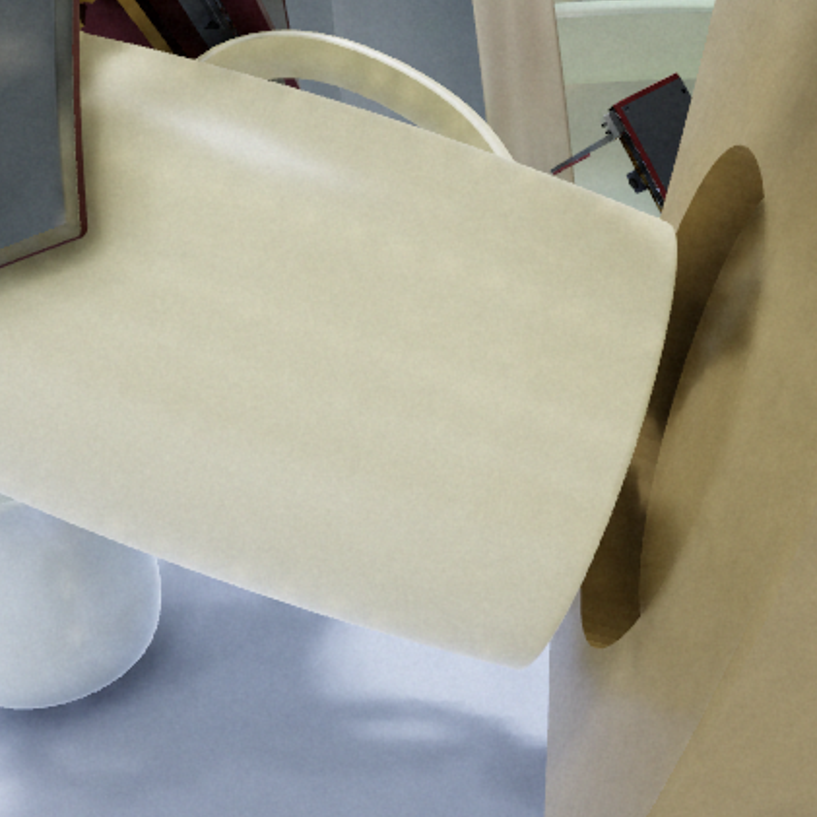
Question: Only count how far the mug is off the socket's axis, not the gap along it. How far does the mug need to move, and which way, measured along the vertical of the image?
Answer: 9.9 mm toward the top
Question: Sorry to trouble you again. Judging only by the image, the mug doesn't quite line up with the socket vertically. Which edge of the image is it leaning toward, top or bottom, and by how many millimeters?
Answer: Bottom, 9.9 mm
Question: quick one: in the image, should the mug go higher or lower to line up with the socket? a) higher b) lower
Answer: a
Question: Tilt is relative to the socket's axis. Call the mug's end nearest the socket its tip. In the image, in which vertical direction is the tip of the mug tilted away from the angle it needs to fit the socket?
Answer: Down
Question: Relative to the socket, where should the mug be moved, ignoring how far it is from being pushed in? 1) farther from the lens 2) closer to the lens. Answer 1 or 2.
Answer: 2
